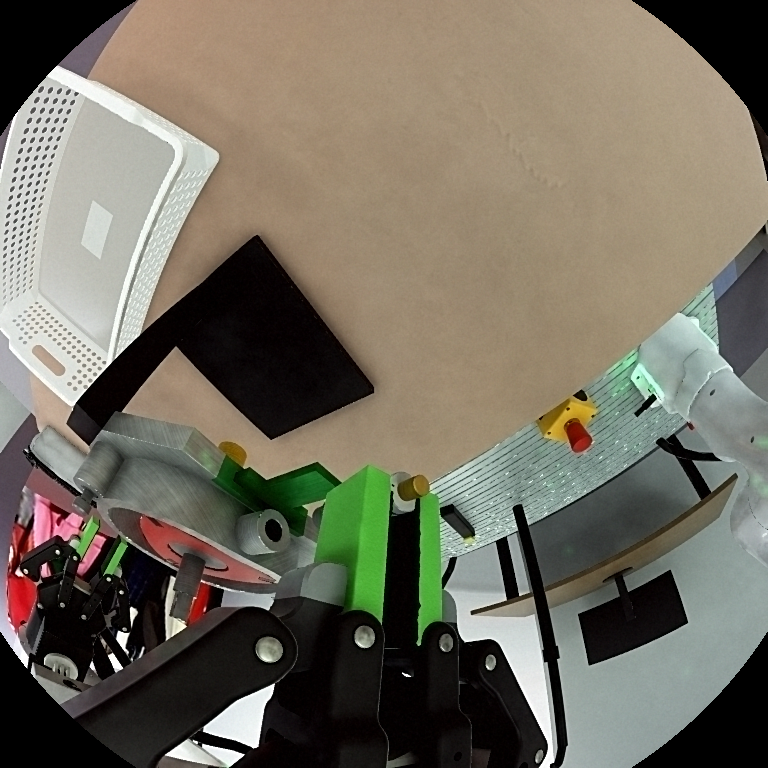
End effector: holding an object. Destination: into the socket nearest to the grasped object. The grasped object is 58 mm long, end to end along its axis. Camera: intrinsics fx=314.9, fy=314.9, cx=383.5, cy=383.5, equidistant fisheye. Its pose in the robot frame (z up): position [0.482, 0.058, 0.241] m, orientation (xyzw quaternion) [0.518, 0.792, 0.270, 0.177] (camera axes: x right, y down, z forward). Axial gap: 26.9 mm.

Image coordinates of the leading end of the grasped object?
[322, 518]
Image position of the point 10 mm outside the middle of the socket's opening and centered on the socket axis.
[289, 526]
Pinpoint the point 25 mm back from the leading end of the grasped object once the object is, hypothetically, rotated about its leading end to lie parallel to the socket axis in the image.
[375, 503]
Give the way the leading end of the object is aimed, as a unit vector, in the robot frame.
[0.95, -0.24, -0.22]
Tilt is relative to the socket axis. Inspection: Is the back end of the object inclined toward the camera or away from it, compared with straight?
The back end is inclined 25° toward the camera.
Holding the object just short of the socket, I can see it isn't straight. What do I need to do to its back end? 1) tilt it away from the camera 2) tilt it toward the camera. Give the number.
1
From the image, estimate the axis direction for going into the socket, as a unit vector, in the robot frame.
[0.81, -0.59, 0.02]
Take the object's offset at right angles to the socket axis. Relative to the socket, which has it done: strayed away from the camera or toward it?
away
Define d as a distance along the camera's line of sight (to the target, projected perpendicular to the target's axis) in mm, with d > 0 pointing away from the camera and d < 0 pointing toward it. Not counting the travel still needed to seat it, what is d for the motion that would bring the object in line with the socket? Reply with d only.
-2.1
